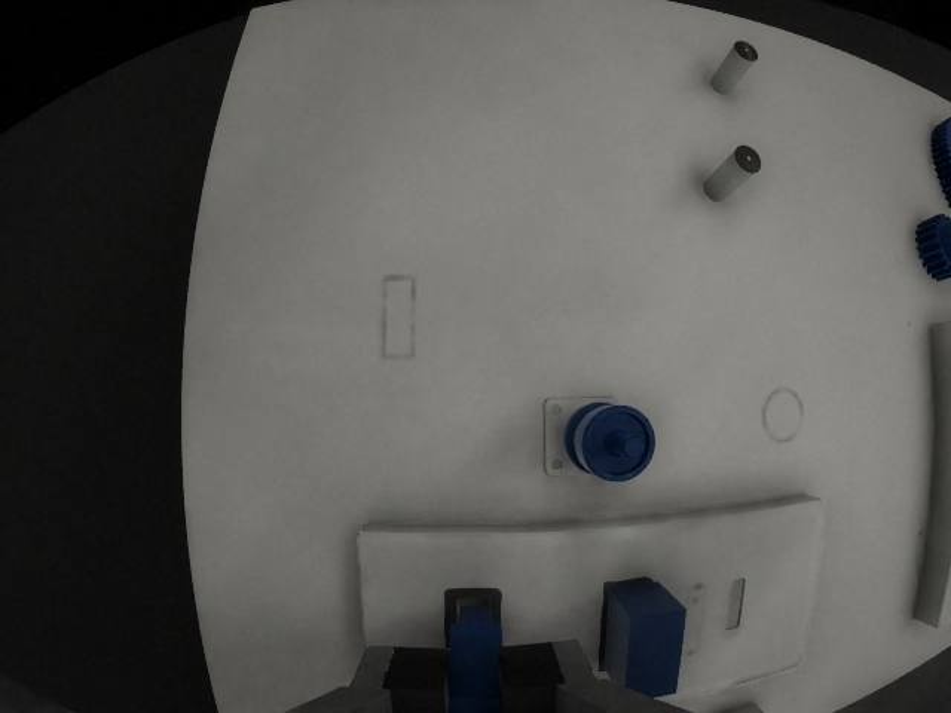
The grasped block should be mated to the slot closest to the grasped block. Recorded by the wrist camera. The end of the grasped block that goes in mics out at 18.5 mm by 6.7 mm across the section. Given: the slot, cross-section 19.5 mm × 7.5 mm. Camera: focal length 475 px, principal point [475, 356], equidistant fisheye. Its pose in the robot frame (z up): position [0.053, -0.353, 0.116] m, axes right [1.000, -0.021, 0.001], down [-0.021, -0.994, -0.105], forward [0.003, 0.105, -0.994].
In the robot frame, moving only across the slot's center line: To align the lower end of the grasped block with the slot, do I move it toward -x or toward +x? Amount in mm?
-x, 0.4 mm
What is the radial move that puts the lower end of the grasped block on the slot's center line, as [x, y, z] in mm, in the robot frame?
[-0.4, -0.4, 0.0]
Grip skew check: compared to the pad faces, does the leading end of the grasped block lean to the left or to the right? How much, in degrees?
0°
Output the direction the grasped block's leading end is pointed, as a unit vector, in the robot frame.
[0.00, 0.08, -1.00]
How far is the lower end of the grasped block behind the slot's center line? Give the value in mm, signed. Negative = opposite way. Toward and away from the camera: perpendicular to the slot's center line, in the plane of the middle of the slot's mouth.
-0.4
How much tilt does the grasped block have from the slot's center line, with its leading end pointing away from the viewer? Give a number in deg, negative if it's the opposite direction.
-5
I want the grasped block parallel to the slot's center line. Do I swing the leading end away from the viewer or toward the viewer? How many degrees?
away, 5°
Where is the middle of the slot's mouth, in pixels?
[473, 636]
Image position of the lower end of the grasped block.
[474, 641]
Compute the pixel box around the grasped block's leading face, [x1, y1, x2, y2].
[459, 605, 491, 673]
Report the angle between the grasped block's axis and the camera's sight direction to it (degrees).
33°
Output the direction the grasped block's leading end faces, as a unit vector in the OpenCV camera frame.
[0.00, 0.02, 1.00]
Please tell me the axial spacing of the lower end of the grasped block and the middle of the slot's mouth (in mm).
3.1 mm
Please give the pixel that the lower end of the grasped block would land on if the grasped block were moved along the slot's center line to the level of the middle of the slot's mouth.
[474, 635]
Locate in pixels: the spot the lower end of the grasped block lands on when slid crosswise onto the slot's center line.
[473, 642]
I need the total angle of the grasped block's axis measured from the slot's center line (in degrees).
5°
